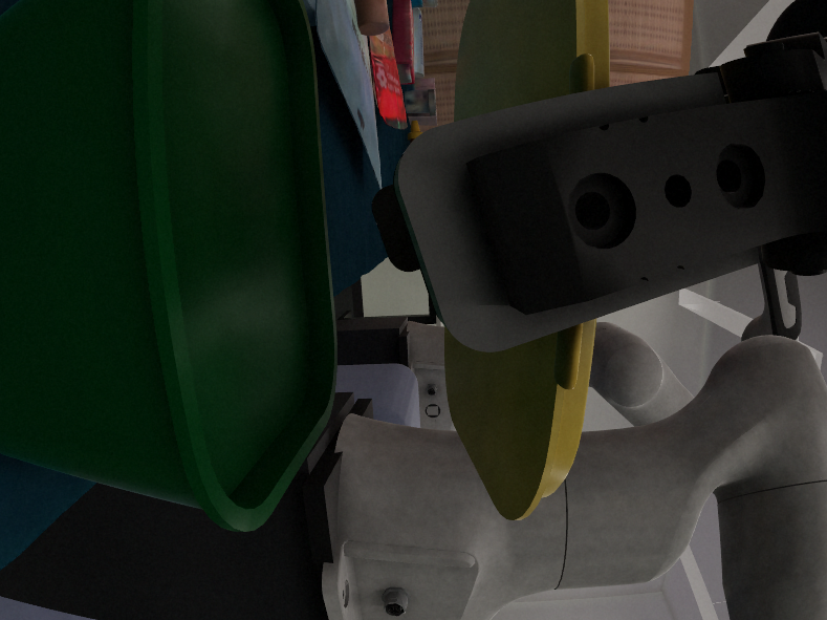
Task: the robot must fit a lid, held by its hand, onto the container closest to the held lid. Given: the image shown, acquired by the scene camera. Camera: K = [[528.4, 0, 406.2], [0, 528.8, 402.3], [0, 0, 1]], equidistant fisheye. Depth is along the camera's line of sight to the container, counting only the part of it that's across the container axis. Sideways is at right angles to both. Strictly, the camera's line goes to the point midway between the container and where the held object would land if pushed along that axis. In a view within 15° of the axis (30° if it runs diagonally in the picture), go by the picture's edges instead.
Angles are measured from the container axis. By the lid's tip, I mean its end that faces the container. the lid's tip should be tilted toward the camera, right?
no
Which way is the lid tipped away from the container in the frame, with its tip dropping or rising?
rising
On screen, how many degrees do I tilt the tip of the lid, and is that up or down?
6°, down
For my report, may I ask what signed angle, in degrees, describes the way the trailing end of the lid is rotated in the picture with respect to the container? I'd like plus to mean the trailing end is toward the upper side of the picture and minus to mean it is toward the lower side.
-6°
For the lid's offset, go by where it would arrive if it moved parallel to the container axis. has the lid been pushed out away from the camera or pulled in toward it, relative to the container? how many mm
pushed out away from the camera, 11 mm
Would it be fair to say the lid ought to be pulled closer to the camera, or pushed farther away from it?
pulled
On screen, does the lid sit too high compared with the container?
No
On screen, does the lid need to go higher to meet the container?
Yes
